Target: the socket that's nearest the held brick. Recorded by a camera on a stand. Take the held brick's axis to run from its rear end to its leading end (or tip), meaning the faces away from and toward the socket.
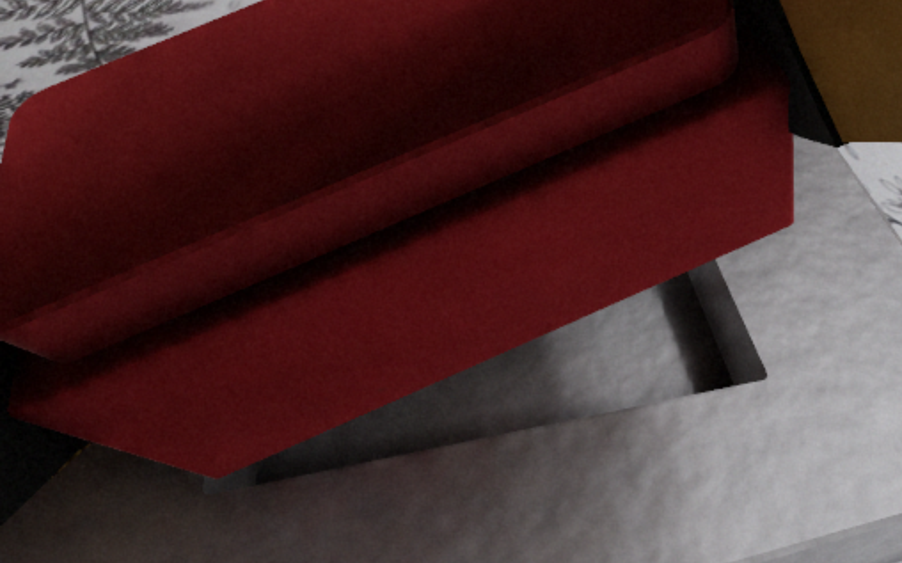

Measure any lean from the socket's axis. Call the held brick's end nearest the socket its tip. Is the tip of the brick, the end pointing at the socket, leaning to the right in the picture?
Yes

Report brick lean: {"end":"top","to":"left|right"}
{"end":"top","to":"left"}

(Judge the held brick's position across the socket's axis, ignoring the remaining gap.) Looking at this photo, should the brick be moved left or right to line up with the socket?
It should be moved right.

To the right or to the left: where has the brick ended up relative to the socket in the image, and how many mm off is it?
To the left, 0.9 mm

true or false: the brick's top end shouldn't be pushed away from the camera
false

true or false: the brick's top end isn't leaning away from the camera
true

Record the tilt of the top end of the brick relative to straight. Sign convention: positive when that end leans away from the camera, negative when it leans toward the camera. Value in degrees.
-6°

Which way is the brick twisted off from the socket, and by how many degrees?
Counterclockwise, 5°
